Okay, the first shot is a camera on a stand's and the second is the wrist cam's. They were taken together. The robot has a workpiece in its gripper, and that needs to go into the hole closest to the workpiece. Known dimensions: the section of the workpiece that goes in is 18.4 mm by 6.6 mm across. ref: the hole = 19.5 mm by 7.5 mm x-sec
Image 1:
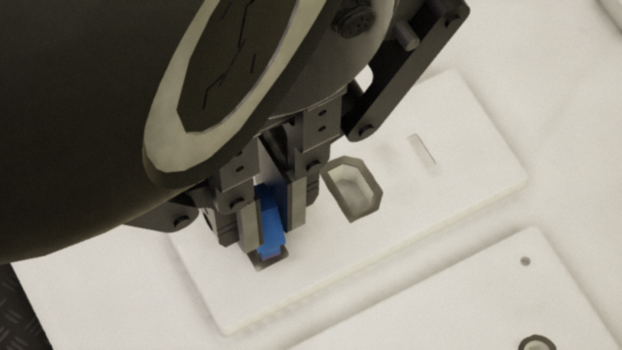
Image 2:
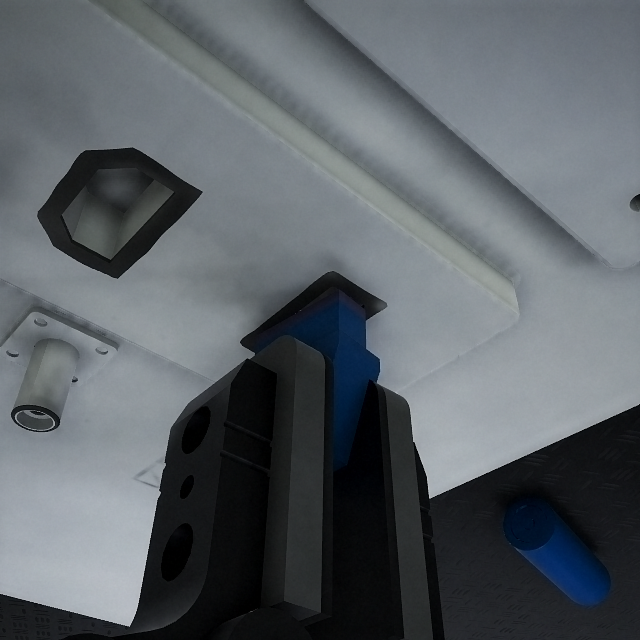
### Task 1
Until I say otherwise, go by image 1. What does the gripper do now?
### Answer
Roll the workpiece 7° counterclockwise, as seen from its tail end. Shift the workpiece 1.7 mm left and 0.8 mm to the far side. Then slide it straight in.
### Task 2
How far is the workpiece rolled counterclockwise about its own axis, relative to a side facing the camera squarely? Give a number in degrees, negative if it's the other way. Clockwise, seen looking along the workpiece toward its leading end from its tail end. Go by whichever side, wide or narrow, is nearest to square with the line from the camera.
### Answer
17
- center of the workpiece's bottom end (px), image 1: (261, 234)
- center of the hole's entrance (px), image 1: (256, 234)
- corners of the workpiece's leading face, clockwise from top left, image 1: (242, 214), (260, 208), (280, 254), (262, 261)
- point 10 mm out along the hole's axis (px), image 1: (255, 221)
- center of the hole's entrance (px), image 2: (309, 325)
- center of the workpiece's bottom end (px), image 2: (309, 323)
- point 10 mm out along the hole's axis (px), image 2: (308, 373)
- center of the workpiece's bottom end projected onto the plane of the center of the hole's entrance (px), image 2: (309, 317)
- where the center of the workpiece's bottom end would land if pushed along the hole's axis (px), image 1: (261, 236)
